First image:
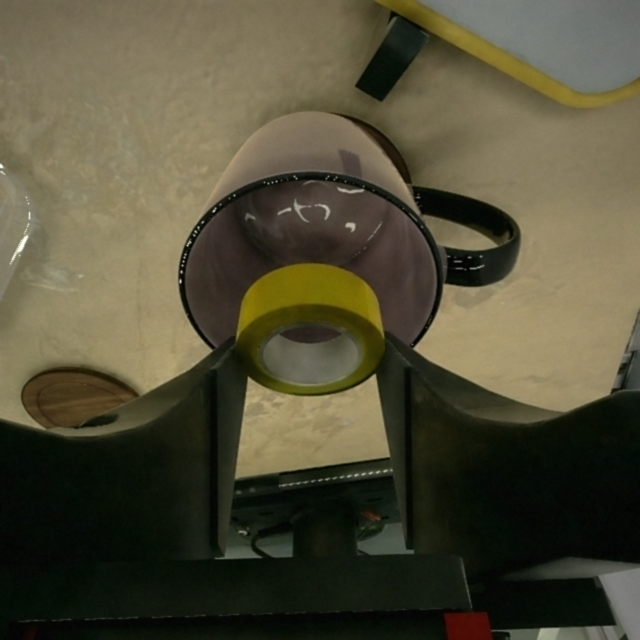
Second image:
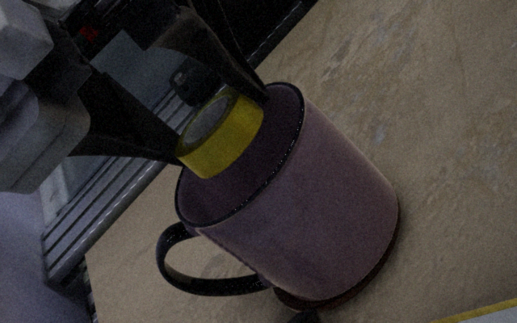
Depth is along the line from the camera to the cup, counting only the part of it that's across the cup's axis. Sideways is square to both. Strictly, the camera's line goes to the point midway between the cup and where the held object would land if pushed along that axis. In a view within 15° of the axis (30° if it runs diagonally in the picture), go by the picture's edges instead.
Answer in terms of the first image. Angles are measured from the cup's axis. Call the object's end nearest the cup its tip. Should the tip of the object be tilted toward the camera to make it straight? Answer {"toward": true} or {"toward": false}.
{"toward": false}
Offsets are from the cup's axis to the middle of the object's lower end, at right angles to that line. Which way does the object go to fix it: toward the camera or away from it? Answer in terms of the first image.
Toward the camera, 3 mm.
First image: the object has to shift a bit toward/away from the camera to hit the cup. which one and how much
toward, 3 mm
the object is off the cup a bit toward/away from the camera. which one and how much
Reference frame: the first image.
away, 3 mm
